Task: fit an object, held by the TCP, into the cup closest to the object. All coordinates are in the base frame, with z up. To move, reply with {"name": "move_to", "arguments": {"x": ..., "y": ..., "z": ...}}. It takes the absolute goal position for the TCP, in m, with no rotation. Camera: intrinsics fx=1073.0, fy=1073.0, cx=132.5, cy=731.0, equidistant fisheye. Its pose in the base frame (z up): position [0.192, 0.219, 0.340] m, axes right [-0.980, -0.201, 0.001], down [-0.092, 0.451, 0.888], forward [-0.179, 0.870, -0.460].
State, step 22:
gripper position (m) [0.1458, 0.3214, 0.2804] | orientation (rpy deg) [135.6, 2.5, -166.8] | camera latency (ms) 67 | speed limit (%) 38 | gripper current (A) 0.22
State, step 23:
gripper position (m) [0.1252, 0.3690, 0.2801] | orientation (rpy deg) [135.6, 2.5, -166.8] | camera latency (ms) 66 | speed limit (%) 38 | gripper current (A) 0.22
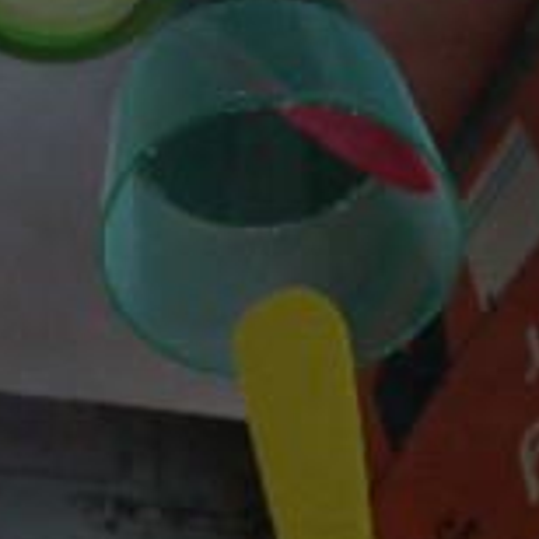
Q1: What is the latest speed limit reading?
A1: 38%
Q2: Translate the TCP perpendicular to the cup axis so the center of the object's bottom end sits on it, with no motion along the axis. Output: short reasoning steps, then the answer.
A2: Now at [0.1252, 0.3690, 0.2801]
Move by [0.0001, 0.0001, 0.0000]
x: 0.1252 + 0.0001 = 0.1253
y: 0.3690 + 0.0001 = 0.3691
z: 0.2801 + 0.0000 = 0.2801
Final answer: {"name": "move_to", "arguments": {"x": 0.1253, "y": 0.3691, "z": 0.2801}}
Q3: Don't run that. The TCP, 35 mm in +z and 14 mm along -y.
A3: {"name": "move_to", "arguments": {"x": 0.1252, "y": 0.3550, "z": 0.3151}}
